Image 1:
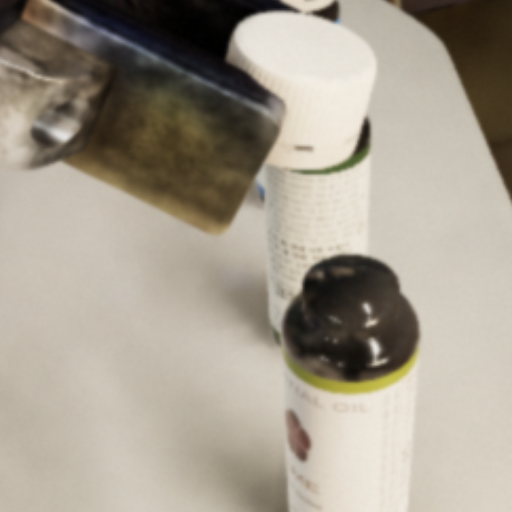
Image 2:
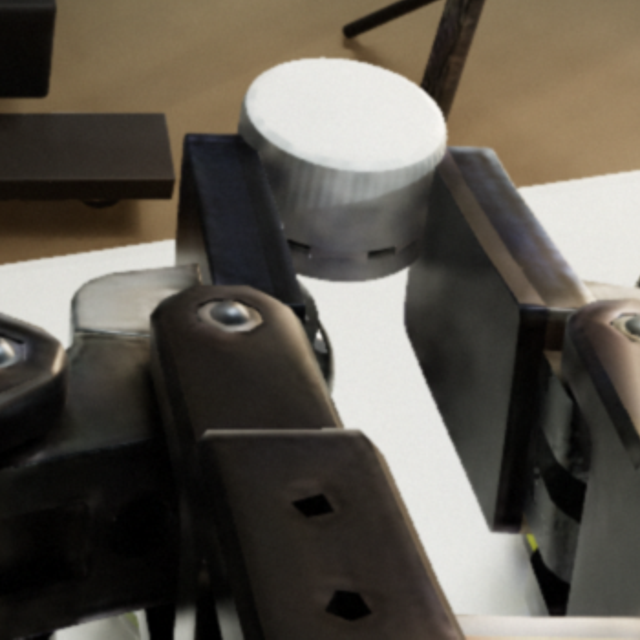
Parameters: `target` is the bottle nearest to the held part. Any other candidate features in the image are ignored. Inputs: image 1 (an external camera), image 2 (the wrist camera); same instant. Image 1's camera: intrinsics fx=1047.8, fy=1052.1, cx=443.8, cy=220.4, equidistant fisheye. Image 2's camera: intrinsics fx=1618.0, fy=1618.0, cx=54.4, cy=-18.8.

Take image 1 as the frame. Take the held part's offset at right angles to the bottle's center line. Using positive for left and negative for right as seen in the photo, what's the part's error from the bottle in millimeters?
+10.1 mm
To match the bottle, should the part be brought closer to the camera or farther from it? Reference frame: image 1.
Farther
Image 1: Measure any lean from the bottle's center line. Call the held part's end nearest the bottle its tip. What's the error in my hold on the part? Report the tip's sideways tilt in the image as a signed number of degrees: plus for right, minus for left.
-12°
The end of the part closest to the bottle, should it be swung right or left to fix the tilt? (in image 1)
It should be swung right.
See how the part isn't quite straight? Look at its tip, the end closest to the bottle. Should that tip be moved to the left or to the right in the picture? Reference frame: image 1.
Right
